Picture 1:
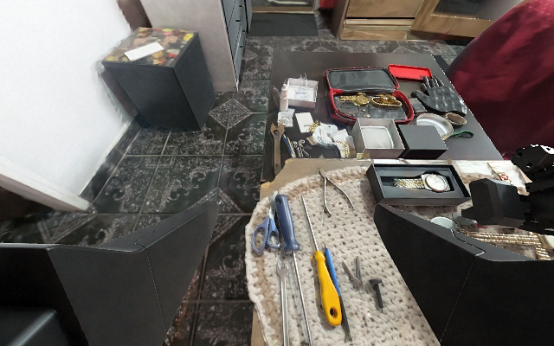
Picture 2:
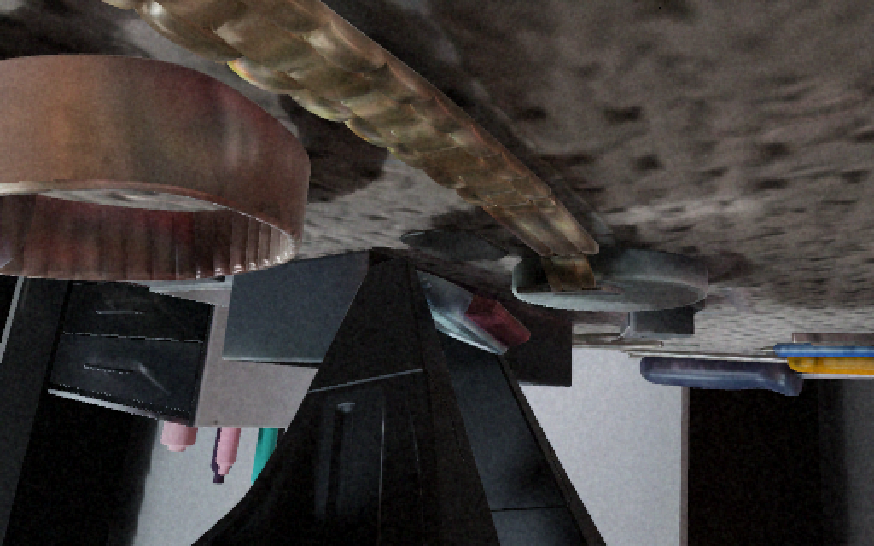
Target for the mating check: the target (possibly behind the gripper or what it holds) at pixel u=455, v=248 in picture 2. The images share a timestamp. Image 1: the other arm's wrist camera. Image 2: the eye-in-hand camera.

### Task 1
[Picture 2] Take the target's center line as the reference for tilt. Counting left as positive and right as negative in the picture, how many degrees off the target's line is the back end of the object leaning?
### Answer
23°
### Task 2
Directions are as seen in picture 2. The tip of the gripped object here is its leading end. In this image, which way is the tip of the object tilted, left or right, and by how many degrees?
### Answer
Right, 23 degrees
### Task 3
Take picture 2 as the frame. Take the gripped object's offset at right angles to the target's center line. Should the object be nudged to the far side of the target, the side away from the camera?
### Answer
Yes
